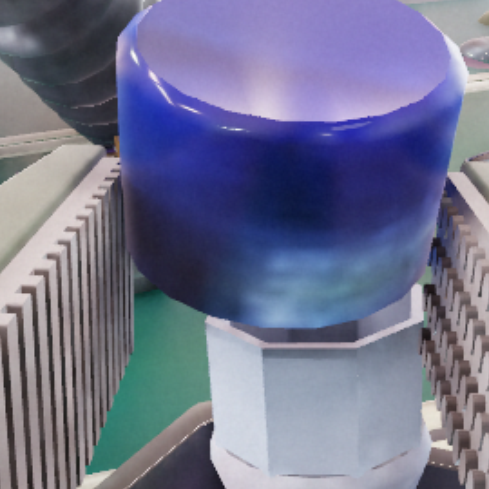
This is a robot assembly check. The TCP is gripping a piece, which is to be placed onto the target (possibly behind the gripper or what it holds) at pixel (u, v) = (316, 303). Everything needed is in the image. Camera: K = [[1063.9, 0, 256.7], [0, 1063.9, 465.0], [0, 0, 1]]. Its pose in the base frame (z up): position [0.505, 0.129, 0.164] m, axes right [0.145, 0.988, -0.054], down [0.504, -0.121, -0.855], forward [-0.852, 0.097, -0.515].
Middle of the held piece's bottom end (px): (277, 229)
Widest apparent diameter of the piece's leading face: 307 px
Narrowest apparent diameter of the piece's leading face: 180 px
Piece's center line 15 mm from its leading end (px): (288, 104)
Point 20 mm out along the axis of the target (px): (311, 144)
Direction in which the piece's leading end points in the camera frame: [-0.06, 0.68, 0.73]
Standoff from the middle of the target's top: 13.9 mm
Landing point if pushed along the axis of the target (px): (282, 343)
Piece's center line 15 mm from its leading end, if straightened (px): (271, 89)
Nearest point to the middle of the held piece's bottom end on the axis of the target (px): (313, 195)

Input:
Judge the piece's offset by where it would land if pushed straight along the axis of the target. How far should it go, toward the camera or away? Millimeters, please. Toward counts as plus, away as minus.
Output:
-11.7 mm

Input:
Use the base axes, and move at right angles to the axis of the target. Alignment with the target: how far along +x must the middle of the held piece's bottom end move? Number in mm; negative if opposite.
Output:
-10.8

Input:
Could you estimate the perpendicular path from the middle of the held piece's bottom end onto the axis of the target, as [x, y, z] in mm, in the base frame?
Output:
[-10.8, 6.1, 0.0]

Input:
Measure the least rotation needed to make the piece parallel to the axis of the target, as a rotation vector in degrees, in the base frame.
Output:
[4, -17, 0]

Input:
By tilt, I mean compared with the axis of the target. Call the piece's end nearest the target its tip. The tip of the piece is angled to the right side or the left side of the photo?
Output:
It is angled to the left side.

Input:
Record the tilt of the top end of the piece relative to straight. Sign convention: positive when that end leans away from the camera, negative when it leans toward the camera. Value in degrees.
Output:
-16°

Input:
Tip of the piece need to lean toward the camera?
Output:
Yes
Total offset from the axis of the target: 12.4 mm
